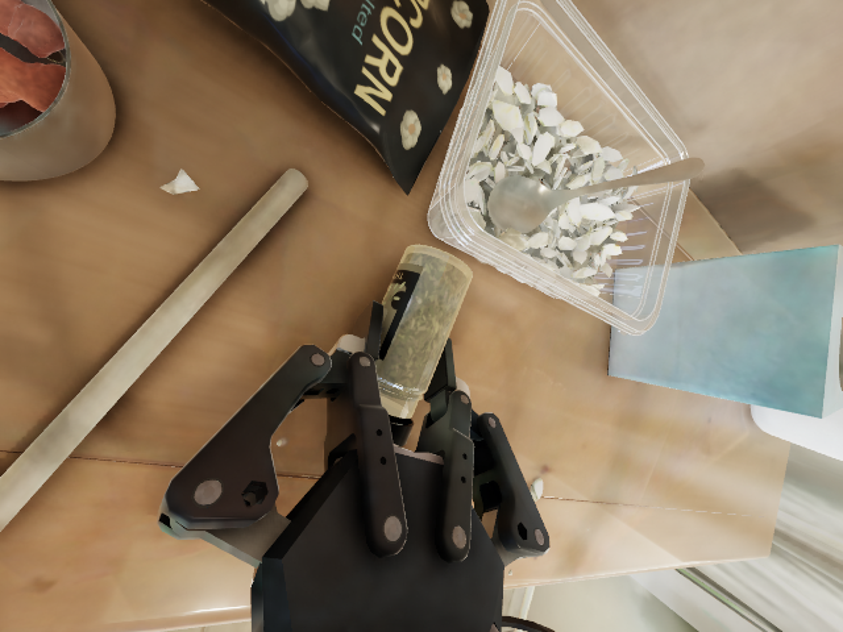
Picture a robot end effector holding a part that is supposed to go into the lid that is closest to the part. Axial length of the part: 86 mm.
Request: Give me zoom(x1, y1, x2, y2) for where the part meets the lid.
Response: zoom(220, 210, 510, 500)
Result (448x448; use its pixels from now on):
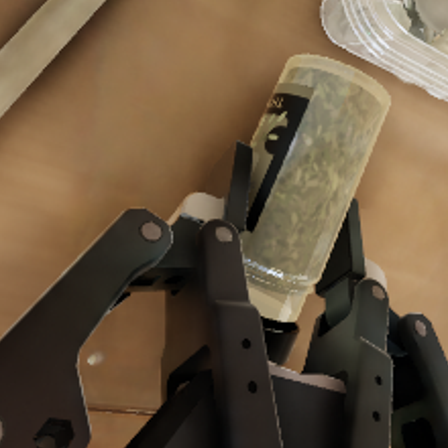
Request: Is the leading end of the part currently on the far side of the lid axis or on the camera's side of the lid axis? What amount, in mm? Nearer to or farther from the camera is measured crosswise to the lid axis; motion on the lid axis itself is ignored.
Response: Hard to tell from this view: probably between 10.0 mm to the camera's side and 5.0 mm to the far side. I'd look again from closer, or from another side.
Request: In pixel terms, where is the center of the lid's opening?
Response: (242, 305)
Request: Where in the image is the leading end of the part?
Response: (248, 297)
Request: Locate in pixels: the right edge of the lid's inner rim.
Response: (297, 327)
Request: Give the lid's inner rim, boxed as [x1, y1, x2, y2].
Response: [186, 282, 296, 331]
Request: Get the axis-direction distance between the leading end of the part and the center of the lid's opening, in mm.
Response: 4.0 mm
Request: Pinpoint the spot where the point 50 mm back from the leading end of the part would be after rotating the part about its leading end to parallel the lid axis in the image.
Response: (300, 167)
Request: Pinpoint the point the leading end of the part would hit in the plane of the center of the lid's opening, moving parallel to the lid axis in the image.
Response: (243, 308)
